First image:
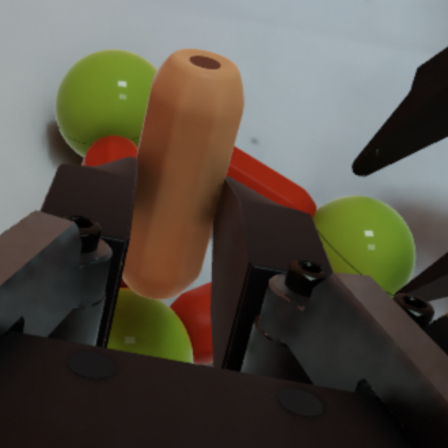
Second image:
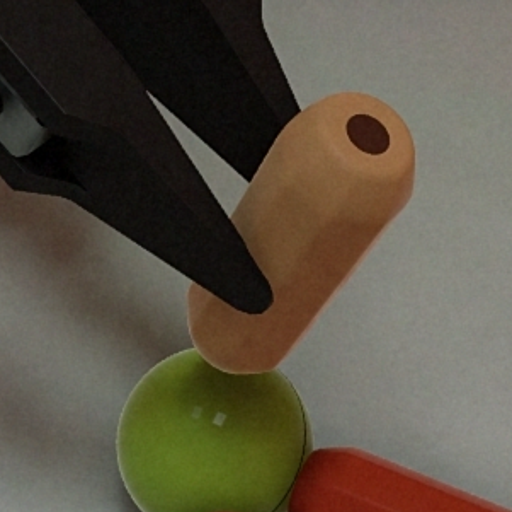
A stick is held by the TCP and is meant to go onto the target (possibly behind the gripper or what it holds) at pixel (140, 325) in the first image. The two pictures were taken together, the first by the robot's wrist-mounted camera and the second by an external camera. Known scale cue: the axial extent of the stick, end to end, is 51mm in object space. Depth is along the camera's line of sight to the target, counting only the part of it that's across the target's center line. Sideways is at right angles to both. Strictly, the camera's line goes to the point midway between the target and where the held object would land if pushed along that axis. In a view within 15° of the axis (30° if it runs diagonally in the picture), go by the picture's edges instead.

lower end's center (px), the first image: (153, 282)
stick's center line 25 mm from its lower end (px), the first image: (177, 180)
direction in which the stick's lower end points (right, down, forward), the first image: [-0.22, 0.87, 0.44]
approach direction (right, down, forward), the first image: [-0.35, 0.64, 0.69]
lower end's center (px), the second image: (229, 338)
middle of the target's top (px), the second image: (213, 389)
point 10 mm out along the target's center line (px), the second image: (212, 352)
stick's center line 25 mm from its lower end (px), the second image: (290, 248)
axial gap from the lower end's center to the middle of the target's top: 13.7 mm
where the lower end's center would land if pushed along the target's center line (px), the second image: (229, 388)
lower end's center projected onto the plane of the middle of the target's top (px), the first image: (135, 315)
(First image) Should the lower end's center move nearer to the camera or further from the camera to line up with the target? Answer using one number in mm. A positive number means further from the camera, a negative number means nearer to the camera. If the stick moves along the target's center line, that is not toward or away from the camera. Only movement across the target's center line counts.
-1.5
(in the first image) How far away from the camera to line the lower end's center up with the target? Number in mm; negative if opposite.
-1.5
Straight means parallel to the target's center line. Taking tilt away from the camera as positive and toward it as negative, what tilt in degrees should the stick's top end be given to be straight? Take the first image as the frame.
-16°
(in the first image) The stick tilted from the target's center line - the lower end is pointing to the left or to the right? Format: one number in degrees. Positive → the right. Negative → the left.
13
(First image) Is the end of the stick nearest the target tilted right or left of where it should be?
right
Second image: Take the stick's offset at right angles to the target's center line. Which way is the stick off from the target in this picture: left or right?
right
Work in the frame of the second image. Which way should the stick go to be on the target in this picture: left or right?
left
